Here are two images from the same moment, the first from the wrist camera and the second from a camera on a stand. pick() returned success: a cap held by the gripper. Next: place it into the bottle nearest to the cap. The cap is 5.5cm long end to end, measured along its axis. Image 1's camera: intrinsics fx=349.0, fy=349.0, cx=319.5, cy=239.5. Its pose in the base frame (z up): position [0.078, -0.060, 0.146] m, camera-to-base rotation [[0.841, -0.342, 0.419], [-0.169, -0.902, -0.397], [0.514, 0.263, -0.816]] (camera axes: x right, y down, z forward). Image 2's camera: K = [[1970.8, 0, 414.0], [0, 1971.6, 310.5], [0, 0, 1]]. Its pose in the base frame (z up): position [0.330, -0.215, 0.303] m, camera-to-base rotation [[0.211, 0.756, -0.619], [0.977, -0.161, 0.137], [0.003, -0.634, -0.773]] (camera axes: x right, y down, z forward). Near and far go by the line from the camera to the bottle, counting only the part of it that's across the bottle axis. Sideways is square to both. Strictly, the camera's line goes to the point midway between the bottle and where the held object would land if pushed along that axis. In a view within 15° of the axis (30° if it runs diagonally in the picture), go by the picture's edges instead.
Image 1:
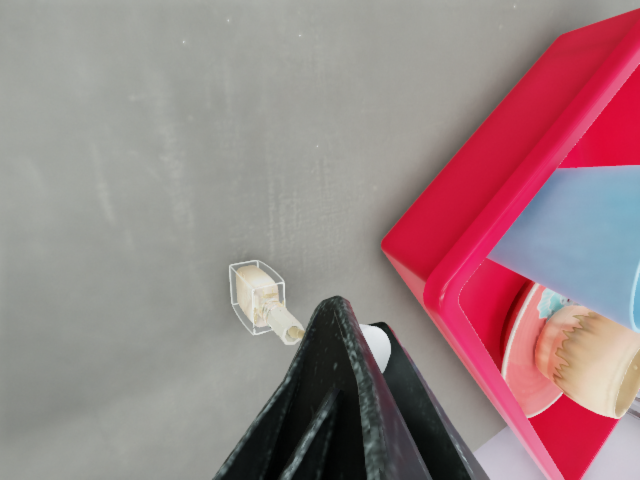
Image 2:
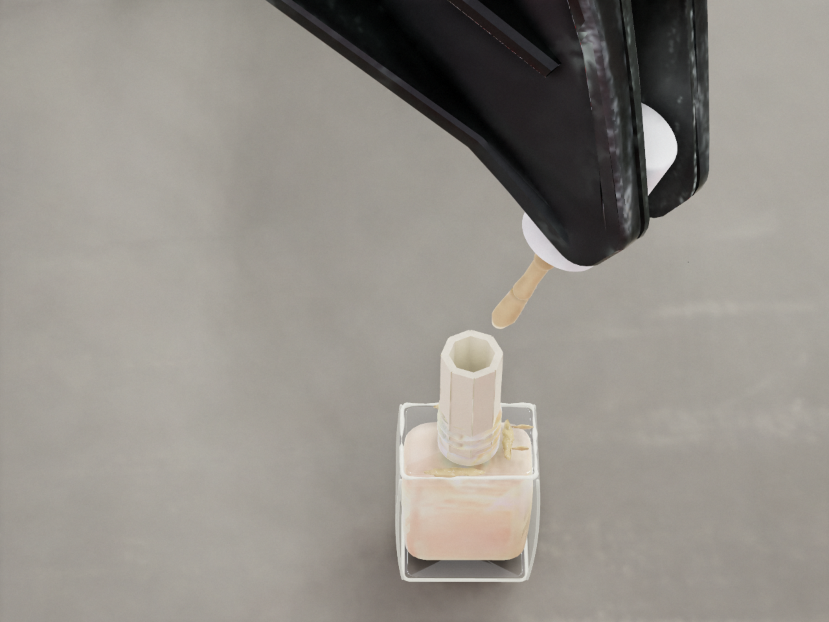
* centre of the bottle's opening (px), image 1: (293, 334)
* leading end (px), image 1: (289, 331)
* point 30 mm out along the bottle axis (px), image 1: (329, 372)
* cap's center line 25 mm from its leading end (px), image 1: (320, 339)
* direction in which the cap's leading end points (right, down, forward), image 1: [-0.51, 0.11, 0.85]
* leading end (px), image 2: (498, 324)
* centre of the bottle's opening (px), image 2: (471, 354)
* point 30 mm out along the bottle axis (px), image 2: (476, 244)
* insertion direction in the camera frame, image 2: [0.00, 0.63, 0.77]
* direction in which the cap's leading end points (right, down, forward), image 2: [-0.37, 0.56, 0.74]
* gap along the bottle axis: 4 mm
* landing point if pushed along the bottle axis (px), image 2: (497, 338)
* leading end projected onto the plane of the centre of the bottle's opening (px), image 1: (285, 326)

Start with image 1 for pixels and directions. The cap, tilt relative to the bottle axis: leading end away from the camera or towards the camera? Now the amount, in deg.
17° away

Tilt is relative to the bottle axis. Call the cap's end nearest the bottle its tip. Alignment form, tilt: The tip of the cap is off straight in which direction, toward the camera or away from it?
The tip is off straight by 17° away from the camera.

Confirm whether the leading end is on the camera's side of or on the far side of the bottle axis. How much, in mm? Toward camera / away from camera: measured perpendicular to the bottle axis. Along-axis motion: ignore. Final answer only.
6 mm to the camera's side

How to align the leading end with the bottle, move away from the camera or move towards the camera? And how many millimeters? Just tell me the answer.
6 mm away
